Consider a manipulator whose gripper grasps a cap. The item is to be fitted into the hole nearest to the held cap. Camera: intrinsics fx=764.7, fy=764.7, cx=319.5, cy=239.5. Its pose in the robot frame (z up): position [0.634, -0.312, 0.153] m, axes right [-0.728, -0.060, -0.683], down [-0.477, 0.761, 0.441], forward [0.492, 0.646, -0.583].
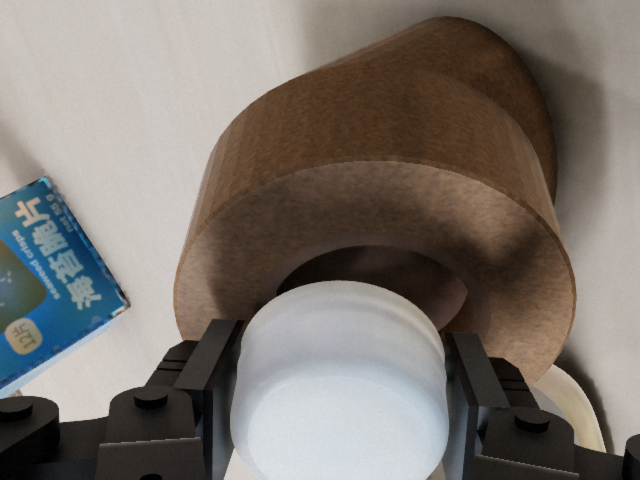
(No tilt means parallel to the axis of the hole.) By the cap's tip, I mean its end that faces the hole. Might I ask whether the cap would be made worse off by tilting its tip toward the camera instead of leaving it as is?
No
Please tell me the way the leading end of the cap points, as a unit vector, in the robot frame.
[0.63, 0.13, -0.76]
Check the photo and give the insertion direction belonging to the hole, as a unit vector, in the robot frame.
[0.65, 0.00, -0.76]
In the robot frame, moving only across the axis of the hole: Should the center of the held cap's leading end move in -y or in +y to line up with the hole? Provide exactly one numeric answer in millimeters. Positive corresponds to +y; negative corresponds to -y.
0.2
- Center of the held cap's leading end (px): [341, 363]
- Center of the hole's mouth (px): [371, 322]
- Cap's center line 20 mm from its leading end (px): [338, 438]
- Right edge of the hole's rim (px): [474, 324]
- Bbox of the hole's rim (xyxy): [270, 245, 474, 388]
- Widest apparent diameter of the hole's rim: 205 px
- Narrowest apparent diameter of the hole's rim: 142 px
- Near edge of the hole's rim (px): [373, 245]
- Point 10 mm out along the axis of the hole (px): [371, 358]
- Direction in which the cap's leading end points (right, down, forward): [0.05, -0.54, 0.84]
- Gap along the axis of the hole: 12.0 mm
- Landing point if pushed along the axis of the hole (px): [342, 319]
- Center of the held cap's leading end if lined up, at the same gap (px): [371, 366]
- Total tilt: 7.7°
